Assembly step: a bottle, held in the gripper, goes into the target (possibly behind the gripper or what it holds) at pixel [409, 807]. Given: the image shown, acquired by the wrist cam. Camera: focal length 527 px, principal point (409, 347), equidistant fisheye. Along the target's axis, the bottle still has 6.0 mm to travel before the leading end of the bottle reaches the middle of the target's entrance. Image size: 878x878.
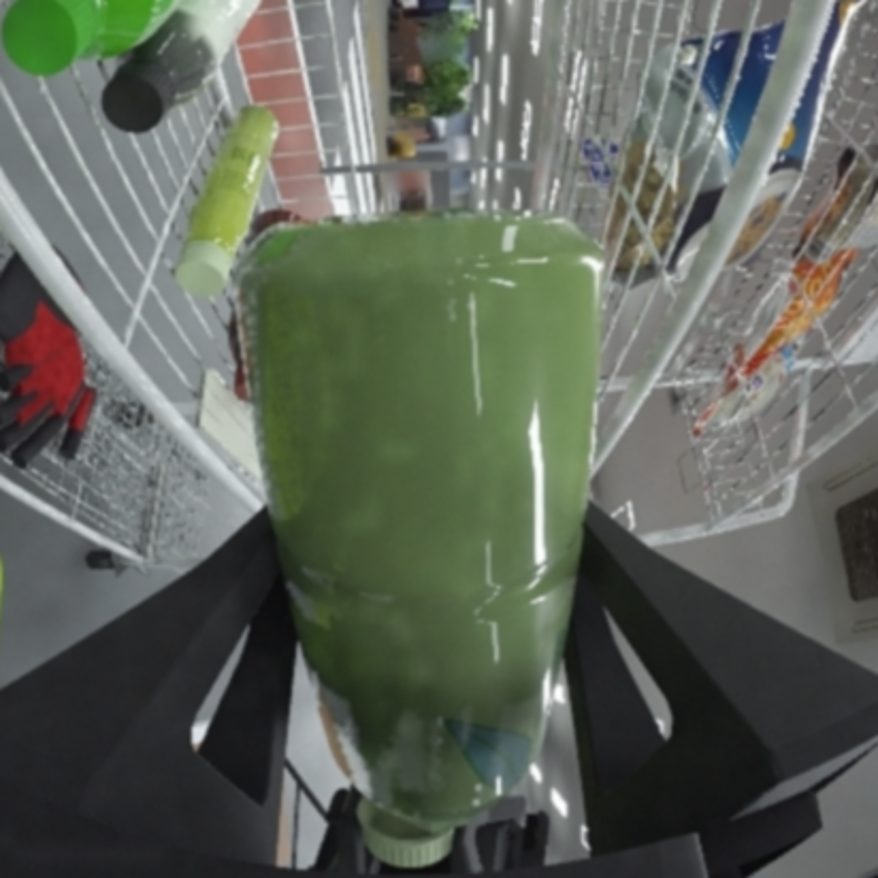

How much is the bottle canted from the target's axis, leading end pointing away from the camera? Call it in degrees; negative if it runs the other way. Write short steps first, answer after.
If it were straight, the bottle would be seen about 40° from end-on
It's seen about 25° from end-on
Its tail end leans 40 - 25 = 15° towards the camera, so its leading end points away from the camera
Final answer: 15
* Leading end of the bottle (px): (438, 796)
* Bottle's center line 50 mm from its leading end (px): (435, 715)
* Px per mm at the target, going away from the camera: 2.2
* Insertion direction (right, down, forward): [0.05, 1.00, 0.02]
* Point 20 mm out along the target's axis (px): (405, 769)
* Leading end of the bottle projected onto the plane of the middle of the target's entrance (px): (438, 807)
